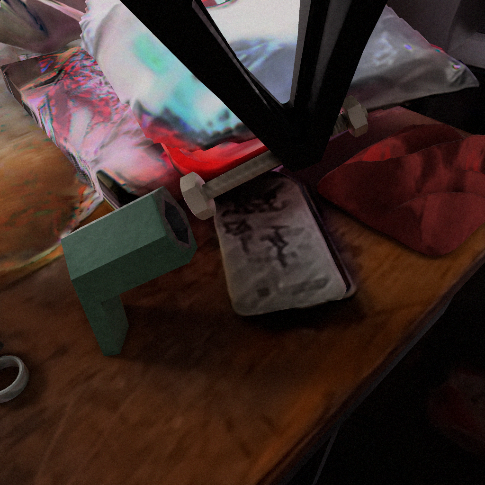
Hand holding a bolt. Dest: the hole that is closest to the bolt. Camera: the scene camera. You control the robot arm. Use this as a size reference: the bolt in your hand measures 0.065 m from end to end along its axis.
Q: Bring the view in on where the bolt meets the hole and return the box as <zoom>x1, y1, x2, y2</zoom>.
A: <zoom>110, 120, 300, 310</zoom>
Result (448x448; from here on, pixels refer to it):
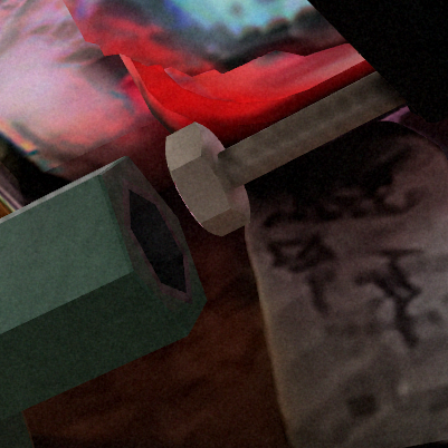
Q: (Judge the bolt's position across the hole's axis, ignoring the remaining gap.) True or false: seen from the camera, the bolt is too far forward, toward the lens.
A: True
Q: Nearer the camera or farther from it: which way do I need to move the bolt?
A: Farther from it.
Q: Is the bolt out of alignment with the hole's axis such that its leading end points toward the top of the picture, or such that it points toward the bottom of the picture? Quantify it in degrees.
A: down, 1.2 degrees
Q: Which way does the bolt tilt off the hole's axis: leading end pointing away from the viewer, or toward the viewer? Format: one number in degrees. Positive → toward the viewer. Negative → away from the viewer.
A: 0.9
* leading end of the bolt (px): (190, 189)
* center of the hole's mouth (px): (158, 242)
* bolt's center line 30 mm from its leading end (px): (370, 97)
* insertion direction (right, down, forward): [-0.89, 0.40, 0.19]
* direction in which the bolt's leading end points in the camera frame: [-0.89, 0.43, 0.18]
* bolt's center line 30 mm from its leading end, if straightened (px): (371, 101)
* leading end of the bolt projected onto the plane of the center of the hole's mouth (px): (139, 214)
